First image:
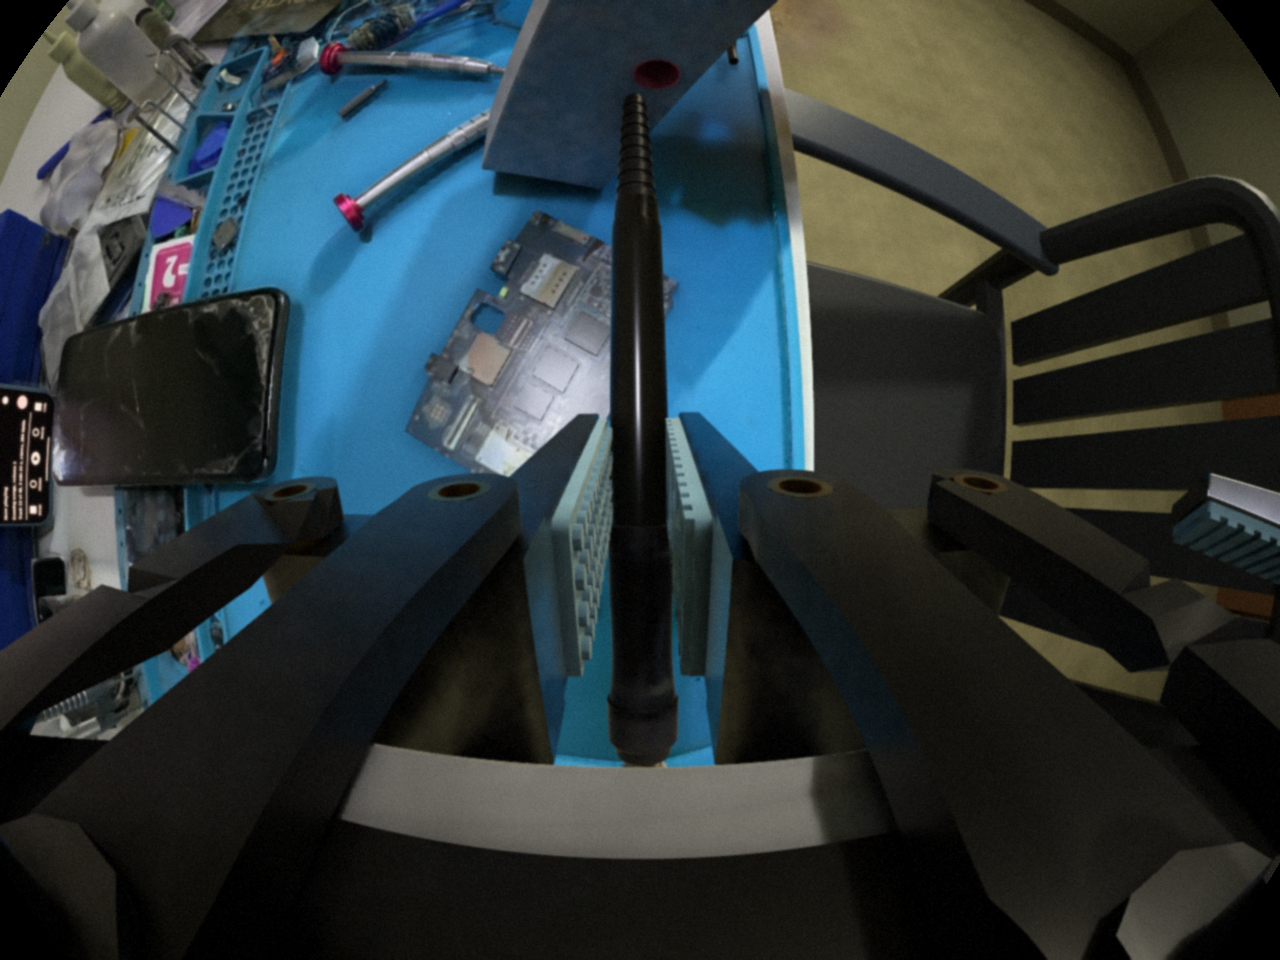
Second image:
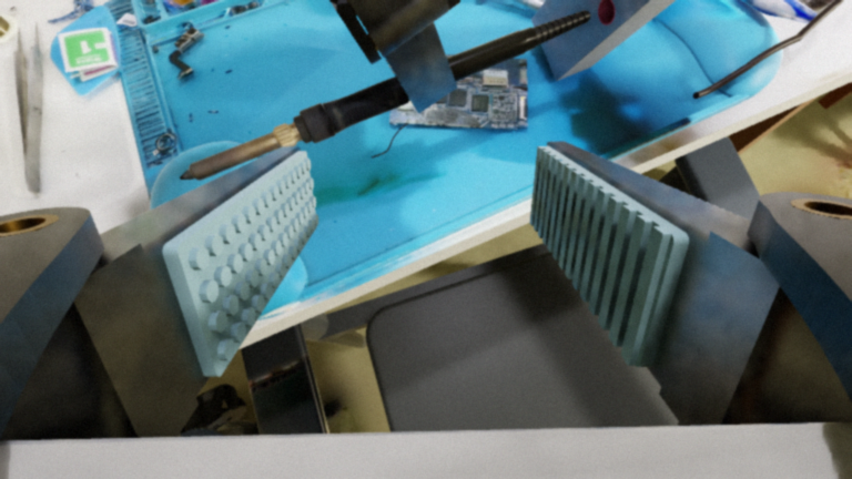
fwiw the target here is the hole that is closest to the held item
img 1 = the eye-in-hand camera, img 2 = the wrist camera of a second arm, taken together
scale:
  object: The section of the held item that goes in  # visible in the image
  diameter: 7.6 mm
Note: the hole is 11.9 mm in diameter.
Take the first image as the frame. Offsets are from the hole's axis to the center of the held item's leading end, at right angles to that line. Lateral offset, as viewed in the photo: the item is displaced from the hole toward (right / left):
Left

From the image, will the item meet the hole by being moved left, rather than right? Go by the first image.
No

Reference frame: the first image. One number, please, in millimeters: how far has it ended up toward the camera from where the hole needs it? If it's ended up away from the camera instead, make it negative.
-3.7 mm

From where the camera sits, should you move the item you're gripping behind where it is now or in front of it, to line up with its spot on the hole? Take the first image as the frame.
In front
